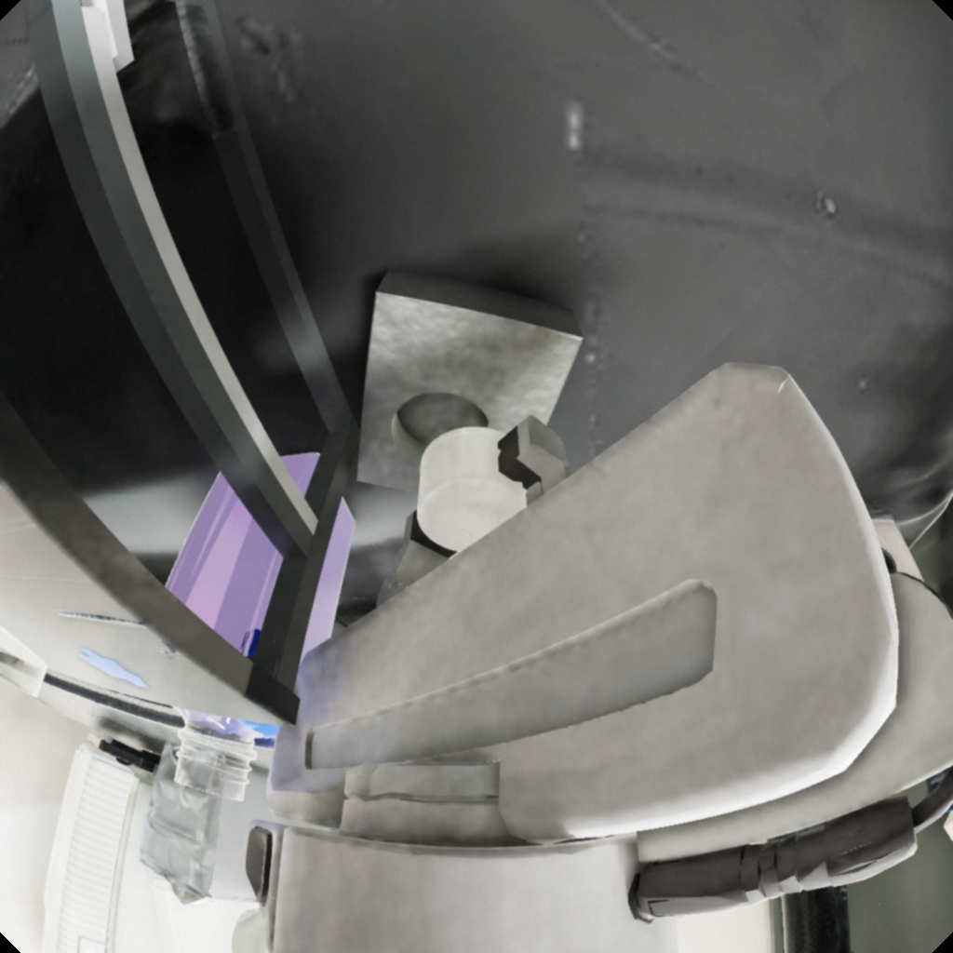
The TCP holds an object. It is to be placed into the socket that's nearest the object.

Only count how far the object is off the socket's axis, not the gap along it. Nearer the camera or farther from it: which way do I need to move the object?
Farther from it.
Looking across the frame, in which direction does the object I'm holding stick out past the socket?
To the right.
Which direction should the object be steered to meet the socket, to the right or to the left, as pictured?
It should be steered to the left.
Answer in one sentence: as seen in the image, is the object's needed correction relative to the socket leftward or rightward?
Its needed correction is leftward.
